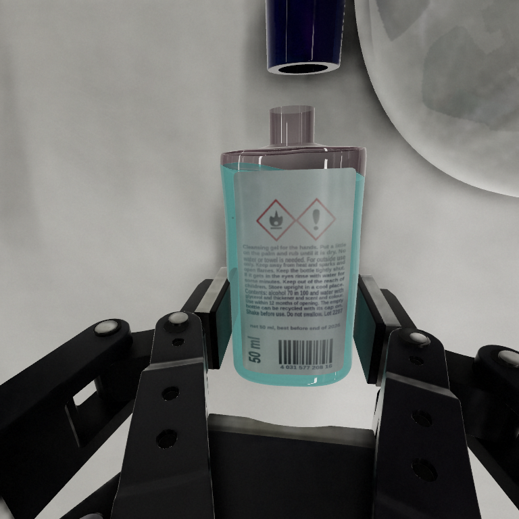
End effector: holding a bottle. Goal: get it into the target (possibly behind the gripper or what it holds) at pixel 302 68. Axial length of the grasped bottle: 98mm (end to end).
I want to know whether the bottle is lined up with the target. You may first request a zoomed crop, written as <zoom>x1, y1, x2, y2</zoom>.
<zoom>190, 0, 460, 270</zoom>
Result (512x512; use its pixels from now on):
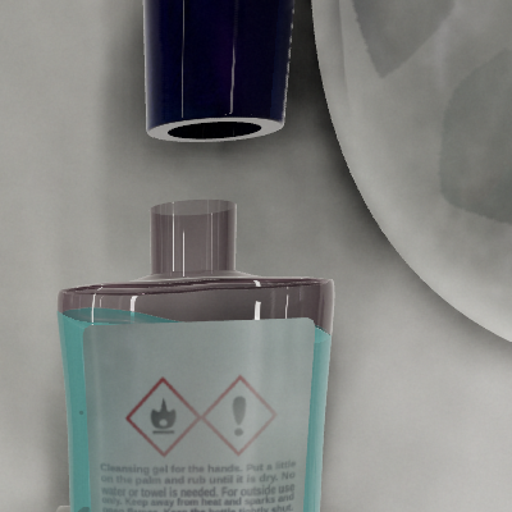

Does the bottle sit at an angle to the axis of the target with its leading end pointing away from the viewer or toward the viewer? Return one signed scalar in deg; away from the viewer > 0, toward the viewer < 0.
5

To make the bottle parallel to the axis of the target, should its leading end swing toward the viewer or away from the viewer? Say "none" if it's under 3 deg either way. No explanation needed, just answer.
Toward

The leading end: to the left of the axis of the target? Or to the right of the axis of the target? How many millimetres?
Left, 3.5 mm
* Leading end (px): (192, 208)
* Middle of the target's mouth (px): (214, 129)
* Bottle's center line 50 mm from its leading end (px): (193, 484)
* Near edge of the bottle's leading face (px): (191, 199)
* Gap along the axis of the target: 11.2 mm
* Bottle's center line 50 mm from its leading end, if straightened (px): (191, 476)
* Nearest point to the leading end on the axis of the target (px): (213, 206)
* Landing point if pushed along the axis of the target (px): (192, 132)
